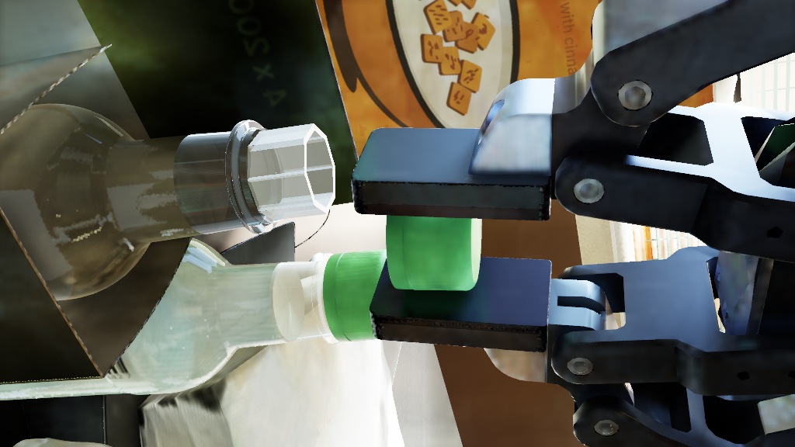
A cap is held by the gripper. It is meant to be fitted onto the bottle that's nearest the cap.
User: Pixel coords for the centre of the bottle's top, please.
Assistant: [320, 168]
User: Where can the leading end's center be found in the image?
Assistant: [398, 229]
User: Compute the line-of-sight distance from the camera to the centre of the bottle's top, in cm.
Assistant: 17.6 cm
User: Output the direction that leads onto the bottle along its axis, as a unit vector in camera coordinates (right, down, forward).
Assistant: [-0.96, 0.11, 0.26]
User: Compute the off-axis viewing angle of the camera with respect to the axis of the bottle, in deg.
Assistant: 70 degrees
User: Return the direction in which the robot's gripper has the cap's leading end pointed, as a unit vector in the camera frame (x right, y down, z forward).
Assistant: [-0.98, -0.02, 0.20]
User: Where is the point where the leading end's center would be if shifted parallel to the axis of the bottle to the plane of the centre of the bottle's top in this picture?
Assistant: [322, 237]
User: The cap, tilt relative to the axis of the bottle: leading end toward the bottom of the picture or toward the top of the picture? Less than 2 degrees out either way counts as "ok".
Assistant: up
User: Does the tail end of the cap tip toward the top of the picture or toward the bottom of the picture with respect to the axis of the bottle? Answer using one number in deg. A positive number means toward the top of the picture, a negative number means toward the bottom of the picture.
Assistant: -7
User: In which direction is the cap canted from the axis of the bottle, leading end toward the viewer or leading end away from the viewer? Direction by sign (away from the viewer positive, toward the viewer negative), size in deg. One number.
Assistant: -3
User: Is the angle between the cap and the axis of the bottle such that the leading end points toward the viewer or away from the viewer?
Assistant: toward
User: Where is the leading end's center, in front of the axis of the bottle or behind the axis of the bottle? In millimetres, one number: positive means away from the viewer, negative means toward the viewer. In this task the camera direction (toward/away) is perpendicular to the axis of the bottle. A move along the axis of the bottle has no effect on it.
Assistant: -4.3
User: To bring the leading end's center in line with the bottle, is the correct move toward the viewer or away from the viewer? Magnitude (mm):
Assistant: away, 4.3 mm
